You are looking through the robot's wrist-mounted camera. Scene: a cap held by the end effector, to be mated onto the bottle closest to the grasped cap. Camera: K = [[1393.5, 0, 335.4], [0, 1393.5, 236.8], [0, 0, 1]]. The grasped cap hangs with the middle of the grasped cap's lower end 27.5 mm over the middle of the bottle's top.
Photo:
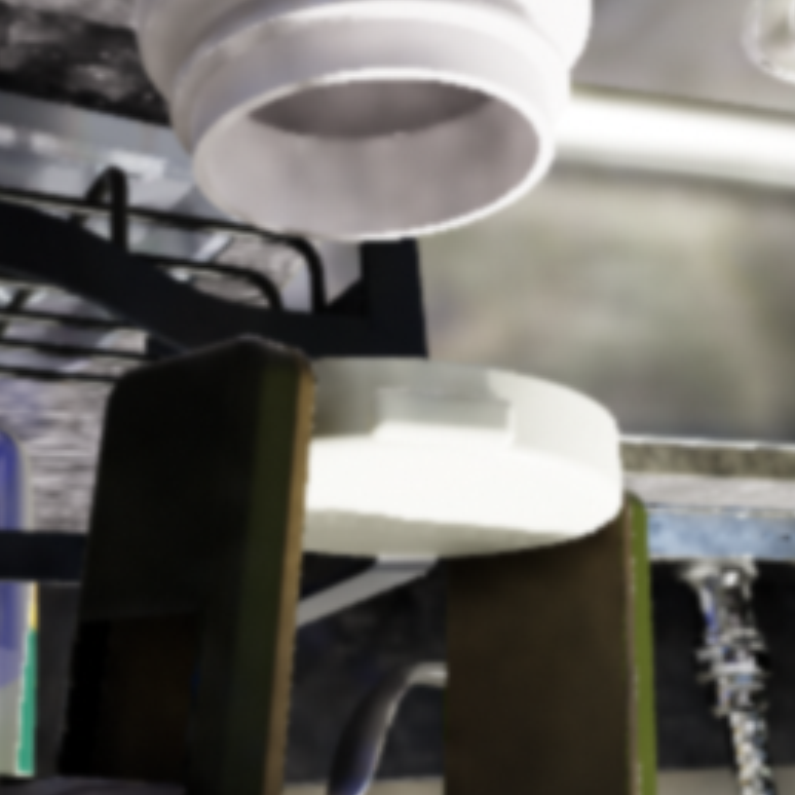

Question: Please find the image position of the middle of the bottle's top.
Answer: [373, 165]
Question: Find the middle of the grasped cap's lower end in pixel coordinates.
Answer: [388, 431]
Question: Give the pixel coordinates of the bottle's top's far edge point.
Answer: [379, 240]
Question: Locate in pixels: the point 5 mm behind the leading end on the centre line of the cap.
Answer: [387, 483]
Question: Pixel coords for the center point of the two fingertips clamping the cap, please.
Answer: [395, 426]
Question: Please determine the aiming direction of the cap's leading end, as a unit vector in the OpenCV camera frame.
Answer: [0.03, -0.91, 0.41]
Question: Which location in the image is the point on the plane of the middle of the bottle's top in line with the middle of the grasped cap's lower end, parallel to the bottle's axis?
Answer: [368, 177]
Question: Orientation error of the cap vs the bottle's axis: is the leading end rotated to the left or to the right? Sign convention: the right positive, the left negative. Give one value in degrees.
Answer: 5
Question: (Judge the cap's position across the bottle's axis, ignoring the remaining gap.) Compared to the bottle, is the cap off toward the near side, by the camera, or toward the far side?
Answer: Toward the far side, 2.7 mm.
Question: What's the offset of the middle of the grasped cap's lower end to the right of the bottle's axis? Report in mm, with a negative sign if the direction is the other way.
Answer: -0.6
